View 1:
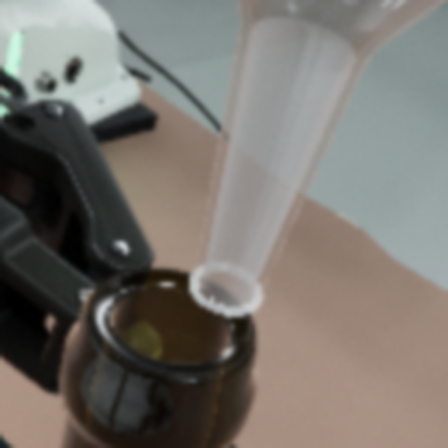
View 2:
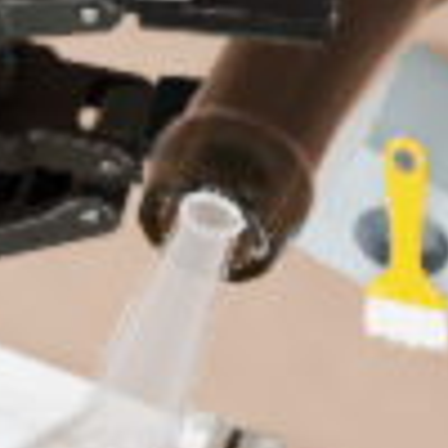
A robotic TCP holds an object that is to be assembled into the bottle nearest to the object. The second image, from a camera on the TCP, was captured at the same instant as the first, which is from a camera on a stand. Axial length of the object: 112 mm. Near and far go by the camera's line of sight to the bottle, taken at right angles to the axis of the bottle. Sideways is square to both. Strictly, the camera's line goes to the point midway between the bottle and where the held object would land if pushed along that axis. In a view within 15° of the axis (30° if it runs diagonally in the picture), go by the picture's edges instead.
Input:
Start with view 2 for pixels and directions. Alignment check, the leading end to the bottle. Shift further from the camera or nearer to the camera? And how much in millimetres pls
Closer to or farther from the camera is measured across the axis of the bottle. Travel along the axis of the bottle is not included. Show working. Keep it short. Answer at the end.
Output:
View 2: leading end at (212, 212), bottle at (205, 234)
View 1: leading end at (224, 292), bottle at (172, 320)
Let g be the gap along the axis, d the offset away from view 2's camera, and s the offset to the right in view 2
s ≈ -0.6 mm
In view 2 it looks -4.1 mm out along the axis: 0.81 g + 0.58 d = -4.1
In view 1 it looks 6.4 mm out along the axis: 0.8 g - 0.4 d - 0.45 s = 6.4
Solving: g = 2.4 mm, d = -10.5 mm
=> further, 10.5 mm

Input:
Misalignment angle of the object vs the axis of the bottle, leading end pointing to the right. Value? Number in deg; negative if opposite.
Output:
-4

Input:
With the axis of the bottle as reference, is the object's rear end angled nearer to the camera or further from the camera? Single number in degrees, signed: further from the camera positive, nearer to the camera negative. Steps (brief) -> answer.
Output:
Leading end at (212, 212)
30 mm back along its center line: (156, 351)
If it were straight, that would be at (147, 344)
The difference has a component of 3.2 px further from the camera
At about 2.96 px/mm, that's 3.2 / 2.96 = 1.1 mm
Its rear end leans asin(1.1 / 30) = 2° that way, so its leading end points nearer to the camera
=> 2
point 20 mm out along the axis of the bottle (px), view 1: (198, 212)
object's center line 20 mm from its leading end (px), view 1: (256, 190)
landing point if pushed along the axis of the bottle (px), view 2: (217, 202)
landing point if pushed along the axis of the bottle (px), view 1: (221, 304)

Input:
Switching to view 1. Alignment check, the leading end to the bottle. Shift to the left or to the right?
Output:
left

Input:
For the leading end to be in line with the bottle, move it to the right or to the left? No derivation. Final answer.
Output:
left
